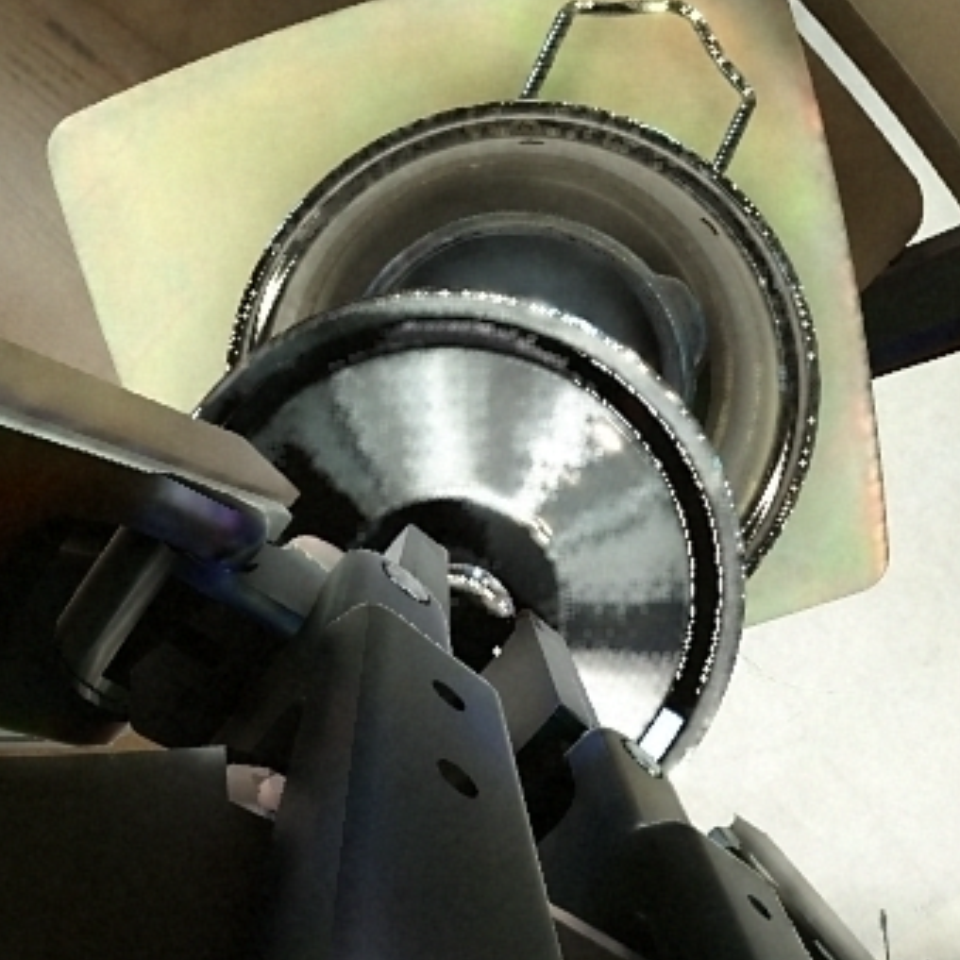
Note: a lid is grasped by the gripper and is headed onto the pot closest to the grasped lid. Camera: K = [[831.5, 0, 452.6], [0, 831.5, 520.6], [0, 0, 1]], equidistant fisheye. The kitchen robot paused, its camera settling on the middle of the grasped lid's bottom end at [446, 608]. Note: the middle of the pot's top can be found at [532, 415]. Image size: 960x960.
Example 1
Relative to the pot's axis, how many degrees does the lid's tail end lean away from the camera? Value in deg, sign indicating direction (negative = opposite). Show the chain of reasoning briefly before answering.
If it were straight, the lid would be seen about 27° from end-on
It's seen about 14° from end-on
Its tail end leans 27 - 14 = 13° nearer to the camera, so its leading end points further from the camera
Answer: -13
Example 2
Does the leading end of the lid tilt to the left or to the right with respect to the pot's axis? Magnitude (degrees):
left, 7°
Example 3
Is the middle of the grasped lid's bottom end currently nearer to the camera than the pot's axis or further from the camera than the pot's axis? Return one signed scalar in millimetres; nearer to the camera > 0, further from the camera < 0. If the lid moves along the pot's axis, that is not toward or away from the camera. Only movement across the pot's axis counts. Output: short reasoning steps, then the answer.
Leading end at [446, 608], pot at [532, 415]
Gap along the axis ≈ 12.8 mm
Pushed straight on, it lands at [446, 574]
Its miss has a component of 144.1 px further from the camera
Scale that way ≈ 5.74 px/mm
Offset = 144.1 / 5.74 = 25.1 mm
Answer: -25.1
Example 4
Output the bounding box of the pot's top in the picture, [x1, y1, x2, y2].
[225, 99, 819, 685]
